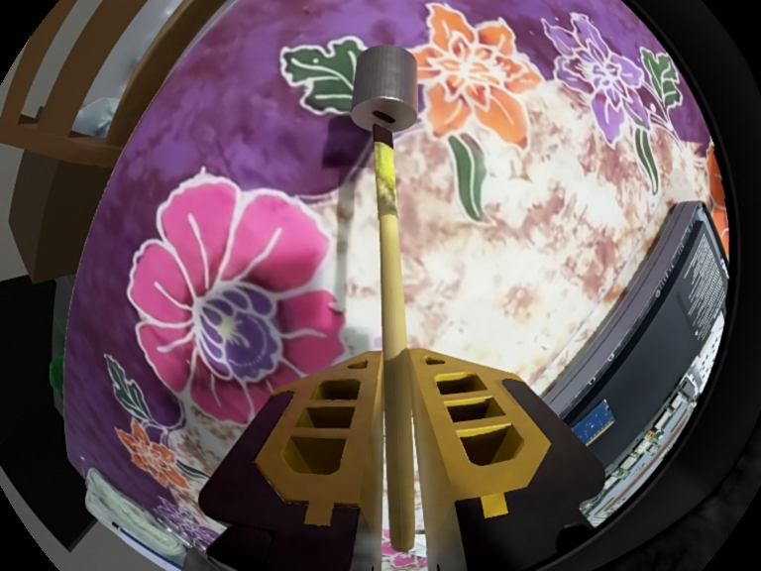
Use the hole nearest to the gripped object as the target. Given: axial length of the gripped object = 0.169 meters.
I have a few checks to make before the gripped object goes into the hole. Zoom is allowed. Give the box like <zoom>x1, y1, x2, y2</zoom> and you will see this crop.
<zoom>320, 90, 440, 210</zoom>
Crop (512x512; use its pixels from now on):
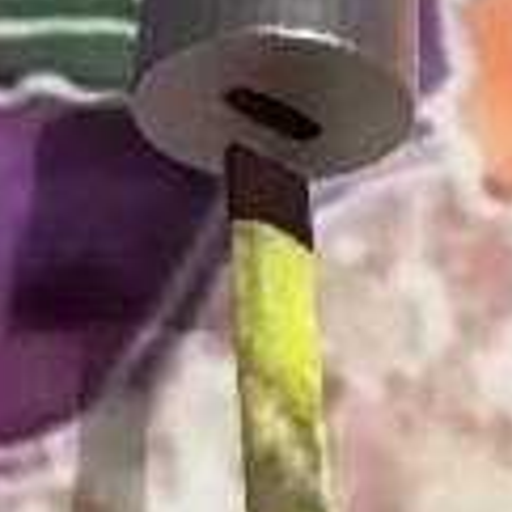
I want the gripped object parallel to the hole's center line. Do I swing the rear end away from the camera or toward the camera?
away
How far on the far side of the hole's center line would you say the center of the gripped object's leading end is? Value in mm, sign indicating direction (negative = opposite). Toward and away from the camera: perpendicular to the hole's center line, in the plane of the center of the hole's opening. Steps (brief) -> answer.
Leading end at (265, 160), hole at (272, 114)
Gap along the axis ≈ 1.6 mm
Pushed straight in, it lands at (266, 146)
Its miss has a component of 32.4 px away from the camera
Scale that way ≈ 5.44 px/mm
Offset = 32.4 / 5.44 = 6.0 mm
Final answer: 6.0
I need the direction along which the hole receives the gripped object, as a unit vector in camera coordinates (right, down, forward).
[0.05, -1.00, 0.01]
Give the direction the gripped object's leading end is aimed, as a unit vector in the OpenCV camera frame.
[-0.05, -0.99, 0.16]
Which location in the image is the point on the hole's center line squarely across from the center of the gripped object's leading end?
(272, 128)
